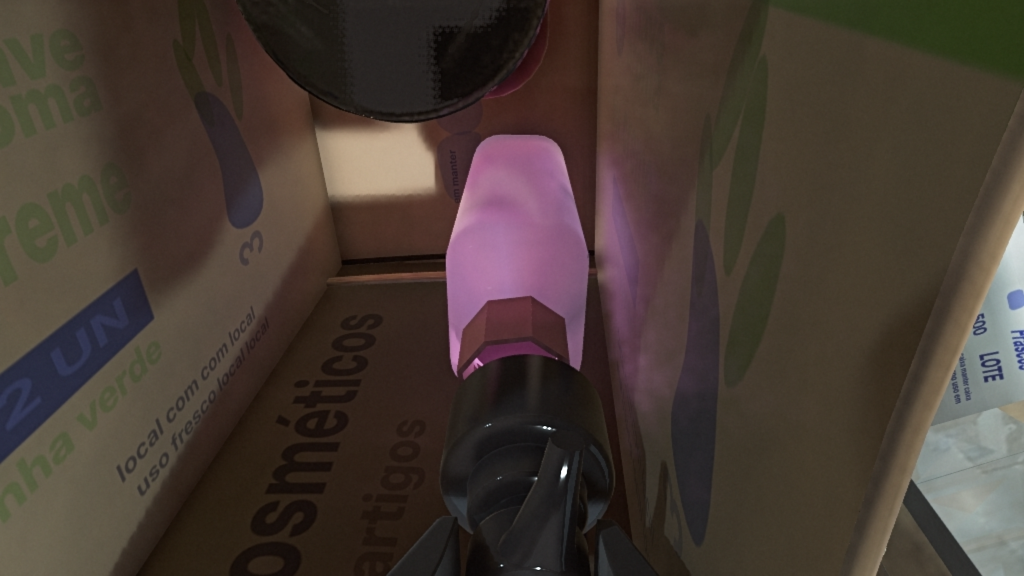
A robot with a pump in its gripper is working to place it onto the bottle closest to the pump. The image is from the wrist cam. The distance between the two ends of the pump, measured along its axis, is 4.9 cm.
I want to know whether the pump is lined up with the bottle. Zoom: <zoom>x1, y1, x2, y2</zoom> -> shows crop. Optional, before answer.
<zoom>340, 156, 760, 576</zoom>
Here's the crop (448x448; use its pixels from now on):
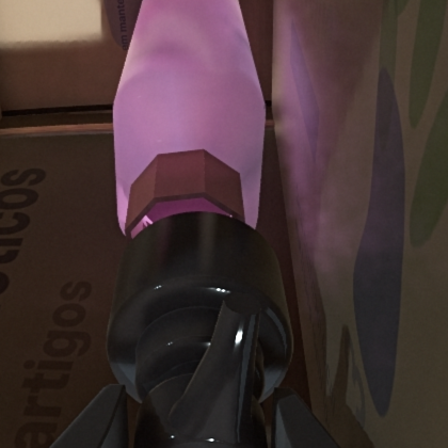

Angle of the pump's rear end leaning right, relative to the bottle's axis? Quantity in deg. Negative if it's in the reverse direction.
0

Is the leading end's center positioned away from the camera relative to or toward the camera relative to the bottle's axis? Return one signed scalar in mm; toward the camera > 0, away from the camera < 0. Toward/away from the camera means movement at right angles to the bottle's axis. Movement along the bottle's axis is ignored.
0

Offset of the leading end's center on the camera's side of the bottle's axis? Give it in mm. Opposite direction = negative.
0

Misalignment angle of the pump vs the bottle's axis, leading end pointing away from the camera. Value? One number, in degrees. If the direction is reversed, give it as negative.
4

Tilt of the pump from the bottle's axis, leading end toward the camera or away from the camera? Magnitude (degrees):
Away, 4°

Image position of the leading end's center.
[198, 281]

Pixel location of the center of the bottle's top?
[187, 244]

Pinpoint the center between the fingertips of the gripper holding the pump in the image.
[199, 416]

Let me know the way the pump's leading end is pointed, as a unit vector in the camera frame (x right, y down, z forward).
[0.01, -0.43, 0.90]

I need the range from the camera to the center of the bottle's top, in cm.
15.7 cm

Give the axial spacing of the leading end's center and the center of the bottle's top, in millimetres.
12 mm

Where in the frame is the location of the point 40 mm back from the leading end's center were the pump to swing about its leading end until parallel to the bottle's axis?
[201, 444]

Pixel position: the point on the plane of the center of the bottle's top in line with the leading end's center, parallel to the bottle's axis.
[198, 246]

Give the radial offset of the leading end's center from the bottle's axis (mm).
3 mm
